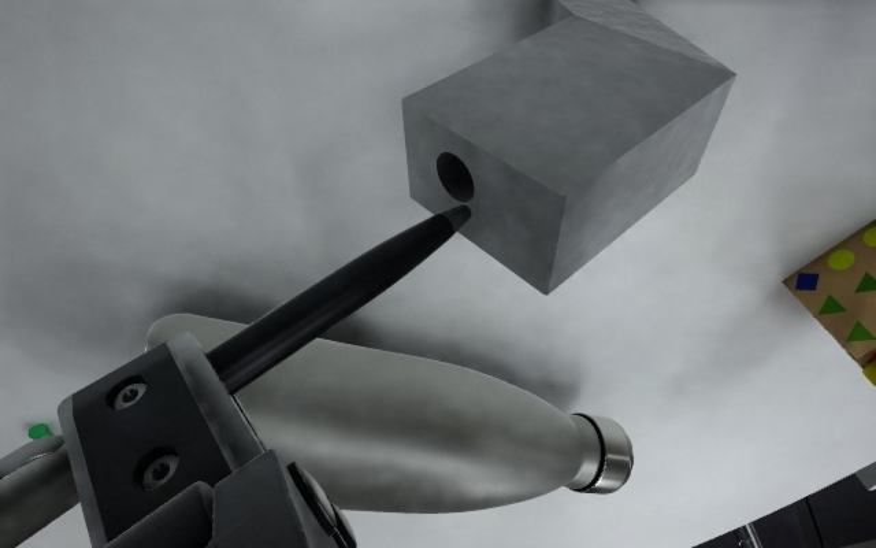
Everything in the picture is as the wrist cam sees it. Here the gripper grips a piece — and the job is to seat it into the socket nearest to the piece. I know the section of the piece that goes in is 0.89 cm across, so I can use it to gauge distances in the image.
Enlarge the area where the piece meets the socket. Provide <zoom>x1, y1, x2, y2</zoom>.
<zoom>370, 70, 580, 280</zoom>
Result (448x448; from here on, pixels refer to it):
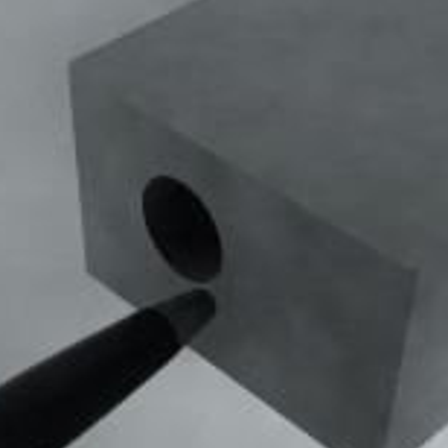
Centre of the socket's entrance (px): [181, 230]
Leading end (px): [208, 300]
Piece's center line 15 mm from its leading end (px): [99, 372]
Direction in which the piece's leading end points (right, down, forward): [0.74, -0.52, 0.42]
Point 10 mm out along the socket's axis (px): [109, 274]
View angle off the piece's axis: 59 deg
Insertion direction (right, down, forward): [0.74, -0.52, 0.43]
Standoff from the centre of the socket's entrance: 2.0 mm
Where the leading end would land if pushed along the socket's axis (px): [221, 291]

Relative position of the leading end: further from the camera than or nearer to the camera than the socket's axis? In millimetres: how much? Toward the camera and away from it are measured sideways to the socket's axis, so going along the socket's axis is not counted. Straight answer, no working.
0.6 mm nearer

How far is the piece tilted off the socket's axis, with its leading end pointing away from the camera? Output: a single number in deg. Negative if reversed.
-1

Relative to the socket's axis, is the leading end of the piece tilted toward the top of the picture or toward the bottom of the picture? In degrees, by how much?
0 deg
